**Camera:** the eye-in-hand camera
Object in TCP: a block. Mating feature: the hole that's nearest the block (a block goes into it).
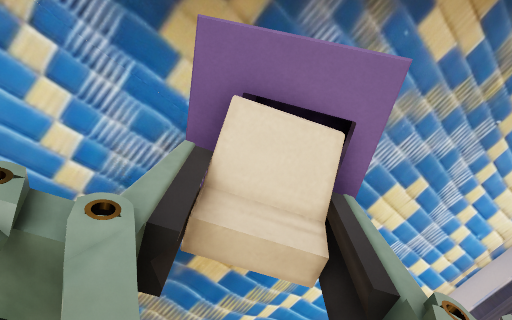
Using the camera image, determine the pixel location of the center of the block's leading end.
(269, 164)
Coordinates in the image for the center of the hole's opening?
(283, 159)
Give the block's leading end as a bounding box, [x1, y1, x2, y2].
[204, 94, 343, 223]
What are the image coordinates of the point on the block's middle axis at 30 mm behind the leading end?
(271, 198)
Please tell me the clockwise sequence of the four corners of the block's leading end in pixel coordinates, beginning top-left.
(233, 94), (343, 132), (300, 223), (204, 193)
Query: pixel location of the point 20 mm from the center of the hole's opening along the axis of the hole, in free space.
(273, 175)
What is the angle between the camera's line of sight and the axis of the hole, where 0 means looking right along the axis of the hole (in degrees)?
23 degrees
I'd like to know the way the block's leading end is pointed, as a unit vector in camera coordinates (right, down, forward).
[0.03, -0.37, 0.93]
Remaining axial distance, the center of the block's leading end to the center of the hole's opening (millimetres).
10 mm
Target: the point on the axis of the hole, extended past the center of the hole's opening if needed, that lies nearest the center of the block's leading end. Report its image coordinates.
(278, 166)
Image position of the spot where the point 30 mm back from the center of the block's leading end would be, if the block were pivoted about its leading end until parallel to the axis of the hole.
(247, 195)
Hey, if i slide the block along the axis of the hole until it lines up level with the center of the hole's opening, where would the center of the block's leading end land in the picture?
(275, 157)
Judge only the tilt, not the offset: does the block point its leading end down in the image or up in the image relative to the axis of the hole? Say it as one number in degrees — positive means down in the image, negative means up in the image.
-1
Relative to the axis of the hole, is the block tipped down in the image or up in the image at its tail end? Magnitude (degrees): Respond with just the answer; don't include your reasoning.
down, 1 degree
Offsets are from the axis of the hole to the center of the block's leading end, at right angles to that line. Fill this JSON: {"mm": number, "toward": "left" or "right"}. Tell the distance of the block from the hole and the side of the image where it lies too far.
{"mm": 4, "toward": "left"}
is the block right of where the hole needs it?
no
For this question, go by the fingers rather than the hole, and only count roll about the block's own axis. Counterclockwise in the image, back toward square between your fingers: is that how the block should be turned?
No
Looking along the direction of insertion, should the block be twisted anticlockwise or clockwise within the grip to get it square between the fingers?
clockwise
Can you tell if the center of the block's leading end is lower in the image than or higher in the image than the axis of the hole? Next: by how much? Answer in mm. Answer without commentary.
higher, 1 mm
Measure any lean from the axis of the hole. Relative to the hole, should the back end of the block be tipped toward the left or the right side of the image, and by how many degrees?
Toward the left side, 16 degrees
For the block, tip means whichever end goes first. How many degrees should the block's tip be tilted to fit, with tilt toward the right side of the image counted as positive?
16°
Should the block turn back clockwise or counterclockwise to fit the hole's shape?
counterclockwise
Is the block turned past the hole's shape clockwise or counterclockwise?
clockwise
